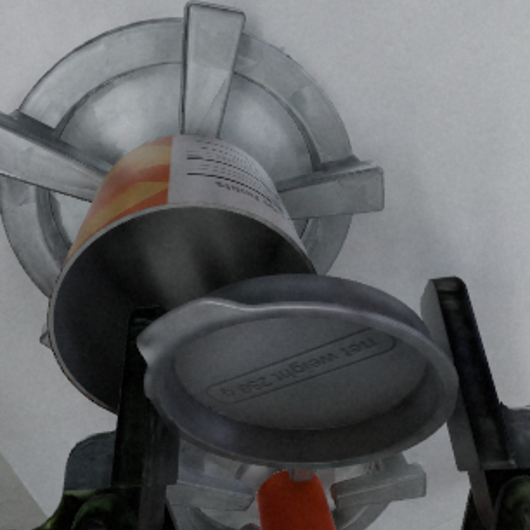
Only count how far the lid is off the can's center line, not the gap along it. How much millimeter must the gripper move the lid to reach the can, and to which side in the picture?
22.6 mm to the left

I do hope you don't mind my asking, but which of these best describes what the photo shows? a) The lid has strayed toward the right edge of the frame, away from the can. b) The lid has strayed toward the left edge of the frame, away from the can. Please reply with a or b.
a

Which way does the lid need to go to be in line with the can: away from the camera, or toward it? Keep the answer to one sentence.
It needs to go toward the camera.

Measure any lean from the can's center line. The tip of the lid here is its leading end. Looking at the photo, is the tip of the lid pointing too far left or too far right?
It's pointing too far right.

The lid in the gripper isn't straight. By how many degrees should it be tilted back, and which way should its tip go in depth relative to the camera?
14°, tip away from the camera

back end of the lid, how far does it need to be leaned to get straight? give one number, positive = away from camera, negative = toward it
-14°
